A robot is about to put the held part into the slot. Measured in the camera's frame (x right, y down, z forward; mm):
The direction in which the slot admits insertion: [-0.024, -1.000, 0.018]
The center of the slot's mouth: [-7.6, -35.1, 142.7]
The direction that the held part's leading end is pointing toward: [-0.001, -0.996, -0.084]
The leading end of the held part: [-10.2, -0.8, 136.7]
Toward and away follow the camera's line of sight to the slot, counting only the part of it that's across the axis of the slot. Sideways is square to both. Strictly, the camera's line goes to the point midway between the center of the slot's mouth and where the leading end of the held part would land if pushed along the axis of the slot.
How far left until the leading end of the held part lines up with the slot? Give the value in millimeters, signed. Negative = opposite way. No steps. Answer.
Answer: -3.8
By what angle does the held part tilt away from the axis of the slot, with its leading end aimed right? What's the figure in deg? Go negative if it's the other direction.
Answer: 1
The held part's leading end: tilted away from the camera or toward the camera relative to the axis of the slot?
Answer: Toward
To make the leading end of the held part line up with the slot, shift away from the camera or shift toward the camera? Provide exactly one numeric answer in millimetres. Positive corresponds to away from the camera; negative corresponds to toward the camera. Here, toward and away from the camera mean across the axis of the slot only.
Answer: 5.2
